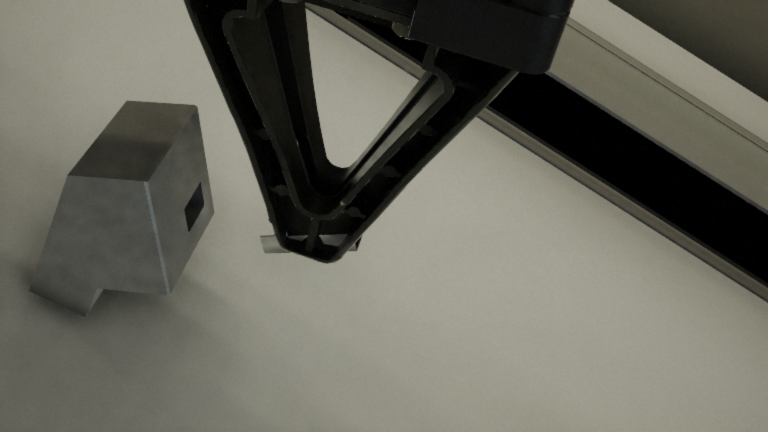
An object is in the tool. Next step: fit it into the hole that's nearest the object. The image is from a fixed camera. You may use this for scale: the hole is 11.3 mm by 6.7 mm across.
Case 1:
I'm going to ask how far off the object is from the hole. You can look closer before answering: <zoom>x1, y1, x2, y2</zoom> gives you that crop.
<zoom>130, 150, 300, 320</zoom>
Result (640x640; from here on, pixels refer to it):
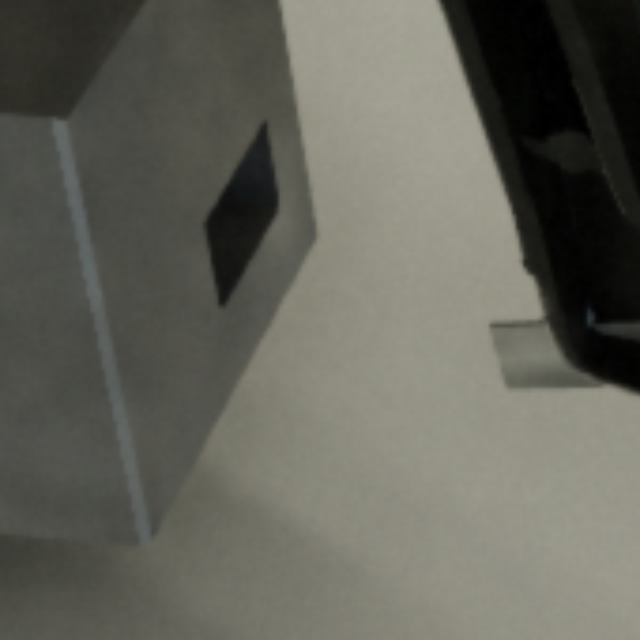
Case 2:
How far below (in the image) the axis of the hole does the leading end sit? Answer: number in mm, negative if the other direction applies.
4.6
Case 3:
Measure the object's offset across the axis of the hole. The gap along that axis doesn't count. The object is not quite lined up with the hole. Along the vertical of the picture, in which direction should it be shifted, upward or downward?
Upward
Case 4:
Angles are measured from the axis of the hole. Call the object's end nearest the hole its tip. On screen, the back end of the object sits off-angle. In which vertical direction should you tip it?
Down
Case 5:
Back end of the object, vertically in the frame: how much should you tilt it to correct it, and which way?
6°, down
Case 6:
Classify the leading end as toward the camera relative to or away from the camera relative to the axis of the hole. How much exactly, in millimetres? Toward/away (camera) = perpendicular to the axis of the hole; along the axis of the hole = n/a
5.2 mm toward
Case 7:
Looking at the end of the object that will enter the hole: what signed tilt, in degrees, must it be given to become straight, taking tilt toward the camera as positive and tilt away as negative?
6°
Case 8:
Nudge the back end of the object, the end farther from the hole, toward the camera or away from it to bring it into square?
Away from it
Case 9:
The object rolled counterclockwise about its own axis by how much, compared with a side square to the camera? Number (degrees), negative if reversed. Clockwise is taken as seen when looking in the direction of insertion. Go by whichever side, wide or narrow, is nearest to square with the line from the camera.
34
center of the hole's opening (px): (243, 214)
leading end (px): (521, 314)
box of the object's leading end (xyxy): [488, 236, 552, 393]
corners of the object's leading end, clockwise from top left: (534, 236), (552, 302), (507, 393), (488, 326)
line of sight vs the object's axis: 69 degrees
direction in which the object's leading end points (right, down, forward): [-0.97, 0.03, 0.25]
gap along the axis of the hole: 19.6 mm
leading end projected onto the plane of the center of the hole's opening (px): (206, 287)
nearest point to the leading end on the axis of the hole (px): (551, 240)
